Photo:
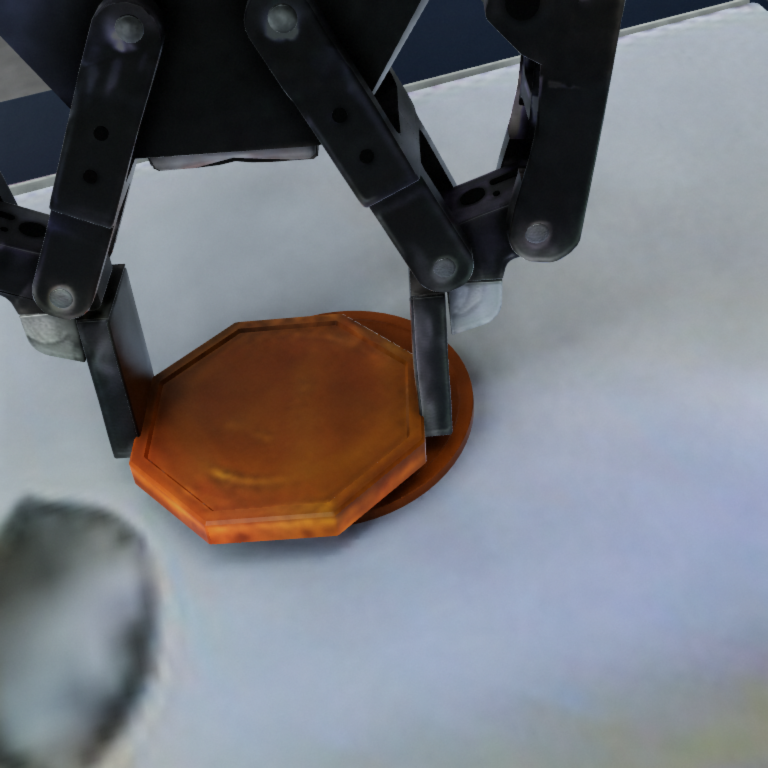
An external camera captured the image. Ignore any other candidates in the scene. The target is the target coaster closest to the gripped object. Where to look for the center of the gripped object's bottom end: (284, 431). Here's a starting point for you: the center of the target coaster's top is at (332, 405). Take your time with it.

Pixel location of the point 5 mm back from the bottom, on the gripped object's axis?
(281, 415)

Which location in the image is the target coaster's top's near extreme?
(363, 513)

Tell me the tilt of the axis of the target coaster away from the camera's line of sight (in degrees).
43.6

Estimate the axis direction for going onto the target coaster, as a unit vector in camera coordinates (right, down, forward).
[0.13, 0.68, 0.72]

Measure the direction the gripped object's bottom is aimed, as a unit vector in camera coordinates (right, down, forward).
[0.08, 0.74, 0.67]

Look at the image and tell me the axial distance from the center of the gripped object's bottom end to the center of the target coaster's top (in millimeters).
8

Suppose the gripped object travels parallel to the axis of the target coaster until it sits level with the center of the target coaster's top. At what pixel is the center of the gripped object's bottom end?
(291, 455)

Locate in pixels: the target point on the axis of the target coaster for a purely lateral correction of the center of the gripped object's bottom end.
(326, 381)

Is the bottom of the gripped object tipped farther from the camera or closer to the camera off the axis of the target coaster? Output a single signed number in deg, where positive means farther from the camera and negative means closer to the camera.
-3.6

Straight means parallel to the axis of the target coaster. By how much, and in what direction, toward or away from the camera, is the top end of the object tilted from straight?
3.6° away from the camera

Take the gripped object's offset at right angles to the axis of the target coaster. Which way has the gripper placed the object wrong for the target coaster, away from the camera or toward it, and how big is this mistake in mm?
Toward the camera, 12 mm.

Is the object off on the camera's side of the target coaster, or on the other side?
the camera's side

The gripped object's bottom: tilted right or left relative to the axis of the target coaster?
left

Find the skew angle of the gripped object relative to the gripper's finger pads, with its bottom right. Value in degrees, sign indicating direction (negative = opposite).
+0.1
